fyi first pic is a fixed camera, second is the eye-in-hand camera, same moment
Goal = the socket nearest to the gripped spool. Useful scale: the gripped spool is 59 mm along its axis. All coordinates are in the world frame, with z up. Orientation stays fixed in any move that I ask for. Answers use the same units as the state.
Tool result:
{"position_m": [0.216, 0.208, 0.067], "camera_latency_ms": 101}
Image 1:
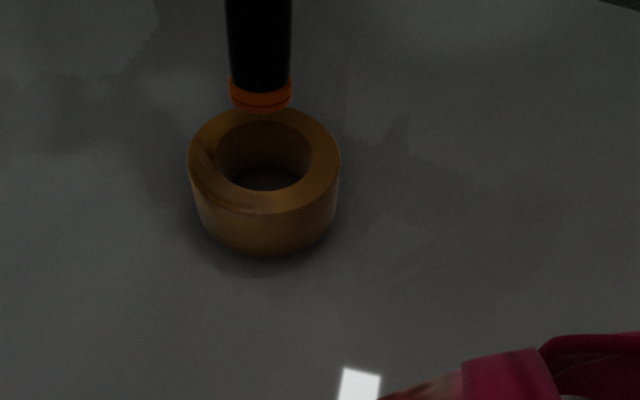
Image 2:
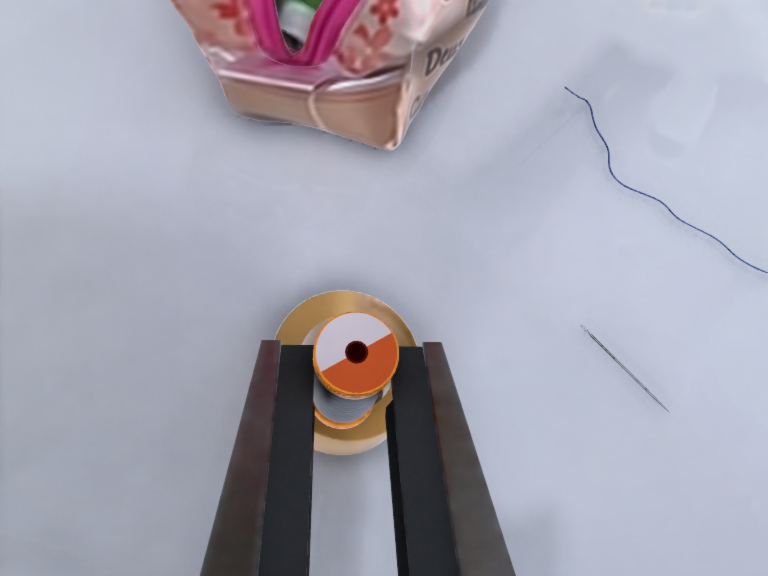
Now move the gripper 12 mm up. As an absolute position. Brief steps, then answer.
Now at [0.216, 0.208, 0.067]
Move by [0.000, 0.000, 0.012]
x: 0.216 + 0.000 = 0.216
y: 0.208 + 0.000 = 0.208
z: 0.067 + 0.012 = 0.079
Answer: [0.216, 0.208, 0.079]
